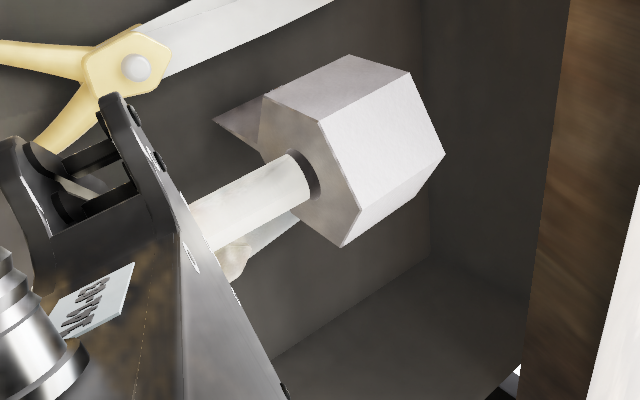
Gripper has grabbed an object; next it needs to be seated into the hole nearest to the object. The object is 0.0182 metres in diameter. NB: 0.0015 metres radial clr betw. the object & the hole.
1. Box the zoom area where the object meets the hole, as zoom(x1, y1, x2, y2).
zoom(160, 110, 370, 320)
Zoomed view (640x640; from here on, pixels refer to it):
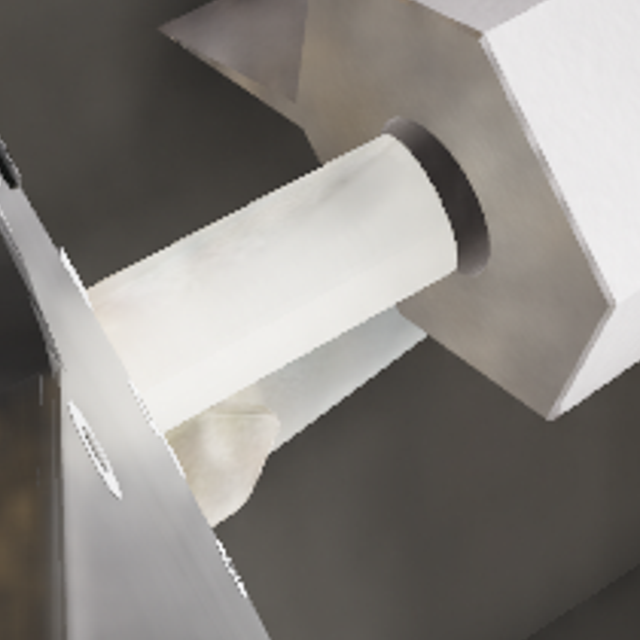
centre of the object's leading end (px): (419,202)
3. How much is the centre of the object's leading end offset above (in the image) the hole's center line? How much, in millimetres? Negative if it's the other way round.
+0.3
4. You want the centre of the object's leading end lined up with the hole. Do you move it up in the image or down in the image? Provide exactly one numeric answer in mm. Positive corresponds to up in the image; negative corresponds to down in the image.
-0.3
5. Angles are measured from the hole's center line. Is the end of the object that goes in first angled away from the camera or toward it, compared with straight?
toward
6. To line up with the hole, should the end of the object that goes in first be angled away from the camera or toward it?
away
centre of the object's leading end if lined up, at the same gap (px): (423,203)
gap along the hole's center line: 1.6 mm
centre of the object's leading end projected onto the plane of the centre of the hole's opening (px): (429,196)
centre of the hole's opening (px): (433,197)
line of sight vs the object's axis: 75 degrees
